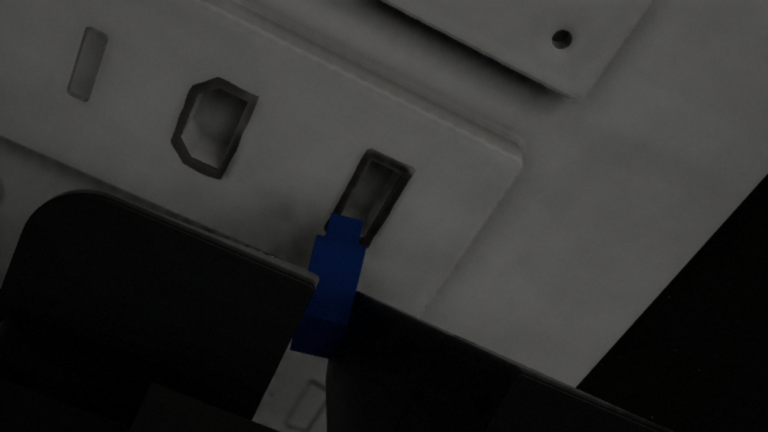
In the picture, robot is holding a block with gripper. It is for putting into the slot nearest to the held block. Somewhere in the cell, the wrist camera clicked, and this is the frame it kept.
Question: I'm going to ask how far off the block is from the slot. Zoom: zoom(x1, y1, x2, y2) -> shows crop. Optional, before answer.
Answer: zoom(250, 160, 500, 410)
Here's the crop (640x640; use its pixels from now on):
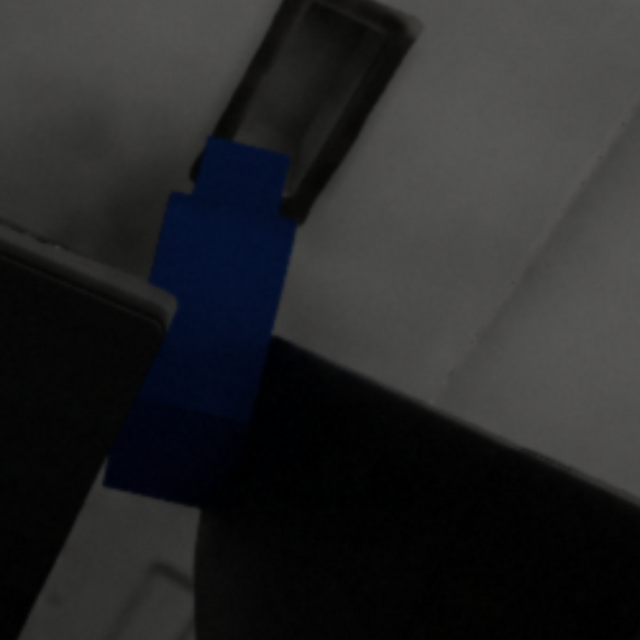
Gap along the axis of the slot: 11 mm
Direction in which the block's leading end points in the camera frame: [0.10, -0.58, 0.81]

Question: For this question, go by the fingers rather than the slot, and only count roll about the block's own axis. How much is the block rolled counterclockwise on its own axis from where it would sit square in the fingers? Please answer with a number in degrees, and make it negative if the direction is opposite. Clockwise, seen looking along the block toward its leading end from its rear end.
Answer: 13

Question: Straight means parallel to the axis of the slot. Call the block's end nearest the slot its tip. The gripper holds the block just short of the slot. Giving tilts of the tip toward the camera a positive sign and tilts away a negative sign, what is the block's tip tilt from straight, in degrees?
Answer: +4°

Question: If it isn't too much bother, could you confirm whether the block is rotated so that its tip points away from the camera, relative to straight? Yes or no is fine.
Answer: No

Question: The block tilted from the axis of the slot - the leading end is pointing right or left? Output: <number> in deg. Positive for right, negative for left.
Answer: 1

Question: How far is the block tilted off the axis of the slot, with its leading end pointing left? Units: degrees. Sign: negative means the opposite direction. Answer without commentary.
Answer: -1
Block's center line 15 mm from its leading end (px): (199, 353)
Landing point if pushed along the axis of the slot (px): (243, 159)
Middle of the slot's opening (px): (301, 105)

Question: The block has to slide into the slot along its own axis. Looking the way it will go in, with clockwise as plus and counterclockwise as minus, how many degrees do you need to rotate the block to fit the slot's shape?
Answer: +14°
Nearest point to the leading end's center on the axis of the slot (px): (289, 176)

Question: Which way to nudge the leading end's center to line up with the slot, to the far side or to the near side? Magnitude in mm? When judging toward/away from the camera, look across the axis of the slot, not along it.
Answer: 7 mm to the near side

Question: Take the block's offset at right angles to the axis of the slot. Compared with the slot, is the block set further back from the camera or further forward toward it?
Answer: Further back
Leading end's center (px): (228, 232)
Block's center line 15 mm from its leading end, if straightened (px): (205, 343)
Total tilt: 4°
